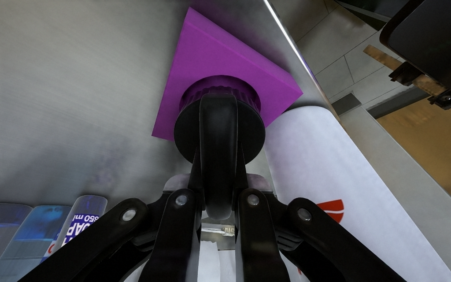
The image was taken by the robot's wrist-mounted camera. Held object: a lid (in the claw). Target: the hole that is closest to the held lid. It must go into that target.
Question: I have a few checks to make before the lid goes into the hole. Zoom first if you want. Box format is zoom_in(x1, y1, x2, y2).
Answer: zoom_in(120, 40, 330, 250)
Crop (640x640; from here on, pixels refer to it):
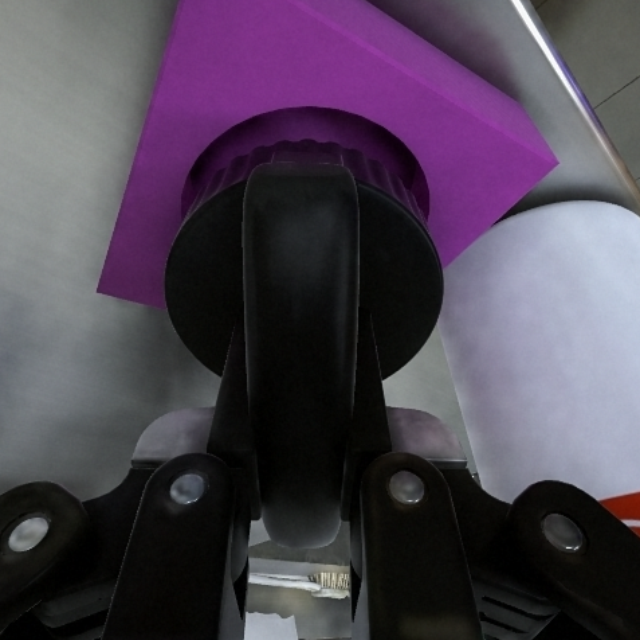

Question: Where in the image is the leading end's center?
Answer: (306, 263)

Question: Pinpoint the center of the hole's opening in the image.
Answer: (307, 224)

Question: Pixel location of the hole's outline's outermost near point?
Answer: (300, 106)

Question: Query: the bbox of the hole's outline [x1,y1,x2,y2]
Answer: [180, 107, 429, 300]

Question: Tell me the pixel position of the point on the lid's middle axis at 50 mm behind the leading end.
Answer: (302, 396)

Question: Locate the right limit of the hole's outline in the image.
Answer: (428, 217)

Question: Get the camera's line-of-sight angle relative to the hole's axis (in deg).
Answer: 42°

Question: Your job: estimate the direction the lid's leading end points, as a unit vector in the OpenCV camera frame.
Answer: [-0.01, -0.60, 0.80]

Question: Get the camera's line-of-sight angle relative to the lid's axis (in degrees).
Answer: 31°

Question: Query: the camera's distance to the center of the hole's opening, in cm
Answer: 13.2 cm

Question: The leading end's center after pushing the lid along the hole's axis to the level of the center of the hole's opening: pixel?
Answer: (305, 238)

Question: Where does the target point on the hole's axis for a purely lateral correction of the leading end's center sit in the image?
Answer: (309, 249)

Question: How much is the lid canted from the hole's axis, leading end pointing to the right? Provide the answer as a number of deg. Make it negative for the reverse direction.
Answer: +3

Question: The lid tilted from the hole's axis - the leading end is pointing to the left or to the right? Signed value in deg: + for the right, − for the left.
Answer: +3

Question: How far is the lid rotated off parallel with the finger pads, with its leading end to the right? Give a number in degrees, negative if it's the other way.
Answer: 0

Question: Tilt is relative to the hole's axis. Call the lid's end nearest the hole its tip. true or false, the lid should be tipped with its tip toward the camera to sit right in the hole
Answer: true

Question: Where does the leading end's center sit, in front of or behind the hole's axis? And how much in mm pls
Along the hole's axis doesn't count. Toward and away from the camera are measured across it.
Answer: Behind, 5.4 mm

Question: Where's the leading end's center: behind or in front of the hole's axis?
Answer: Behind
